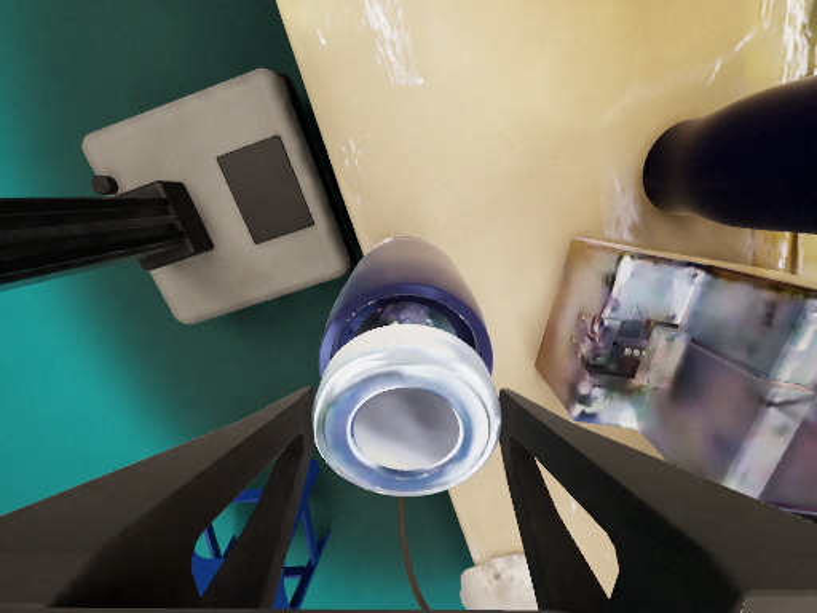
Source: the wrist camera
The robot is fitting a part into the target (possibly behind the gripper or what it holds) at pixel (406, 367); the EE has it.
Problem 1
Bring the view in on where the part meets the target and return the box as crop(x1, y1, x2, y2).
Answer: crop(260, 210, 580, 530)
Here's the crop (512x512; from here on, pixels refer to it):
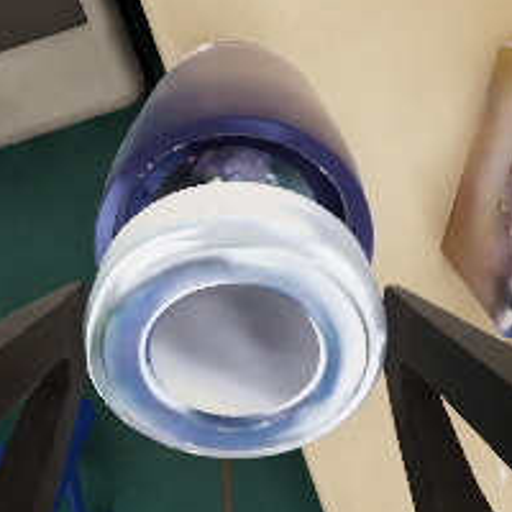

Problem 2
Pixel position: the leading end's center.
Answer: (235,306)

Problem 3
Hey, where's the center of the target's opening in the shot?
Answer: (234,251)

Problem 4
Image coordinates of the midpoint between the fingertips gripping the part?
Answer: (235,310)

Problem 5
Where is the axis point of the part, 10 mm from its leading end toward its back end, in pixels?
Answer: (235,338)

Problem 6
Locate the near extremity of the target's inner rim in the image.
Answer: (234,134)

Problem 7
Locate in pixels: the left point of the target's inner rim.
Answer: (112,251)

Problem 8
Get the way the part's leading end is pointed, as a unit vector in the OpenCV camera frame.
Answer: [0.00, -0.40, 0.92]

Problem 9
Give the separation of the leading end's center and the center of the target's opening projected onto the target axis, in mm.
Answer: 24.0

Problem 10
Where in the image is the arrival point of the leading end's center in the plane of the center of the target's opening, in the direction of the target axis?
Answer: (235,253)

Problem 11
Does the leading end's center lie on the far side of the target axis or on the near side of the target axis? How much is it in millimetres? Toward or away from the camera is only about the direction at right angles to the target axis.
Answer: 0.6 mm to the far side

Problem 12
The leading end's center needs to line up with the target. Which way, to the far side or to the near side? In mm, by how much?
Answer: 0.6 mm to the near side

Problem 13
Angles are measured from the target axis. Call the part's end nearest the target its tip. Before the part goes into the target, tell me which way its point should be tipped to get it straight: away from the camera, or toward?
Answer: Away

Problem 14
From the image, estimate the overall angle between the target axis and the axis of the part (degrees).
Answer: 6
